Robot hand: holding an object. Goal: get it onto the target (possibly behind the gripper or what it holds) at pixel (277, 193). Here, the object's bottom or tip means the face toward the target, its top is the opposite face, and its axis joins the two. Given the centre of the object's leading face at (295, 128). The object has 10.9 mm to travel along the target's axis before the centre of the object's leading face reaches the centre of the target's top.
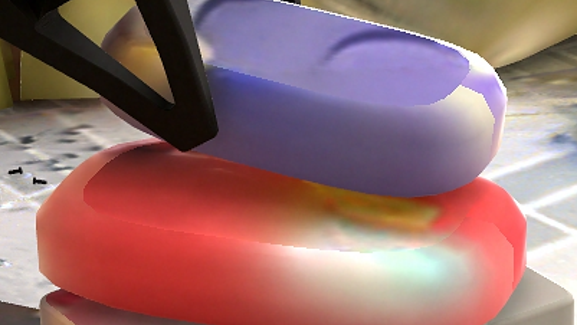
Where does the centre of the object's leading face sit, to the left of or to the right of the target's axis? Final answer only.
Right
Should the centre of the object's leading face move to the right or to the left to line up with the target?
Left
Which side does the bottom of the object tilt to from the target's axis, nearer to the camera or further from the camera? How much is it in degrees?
Further, 3°
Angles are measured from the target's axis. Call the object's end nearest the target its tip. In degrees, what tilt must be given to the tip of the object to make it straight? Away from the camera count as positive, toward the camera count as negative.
-3°
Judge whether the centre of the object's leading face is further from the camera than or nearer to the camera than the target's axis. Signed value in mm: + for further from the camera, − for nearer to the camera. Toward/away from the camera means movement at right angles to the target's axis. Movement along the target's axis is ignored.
27.1
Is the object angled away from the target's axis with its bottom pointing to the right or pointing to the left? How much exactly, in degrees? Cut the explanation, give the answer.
Left, 7°
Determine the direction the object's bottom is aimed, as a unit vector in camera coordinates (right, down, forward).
[-0.10, 0.88, 0.47]
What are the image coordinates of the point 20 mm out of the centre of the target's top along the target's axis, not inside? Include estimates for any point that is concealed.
(275, 135)
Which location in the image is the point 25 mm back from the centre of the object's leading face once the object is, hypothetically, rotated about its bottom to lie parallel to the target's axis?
(293, 55)
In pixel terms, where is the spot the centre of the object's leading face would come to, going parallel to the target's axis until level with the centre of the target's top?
(296, 159)
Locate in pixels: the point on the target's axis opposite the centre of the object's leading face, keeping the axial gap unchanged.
(276, 162)
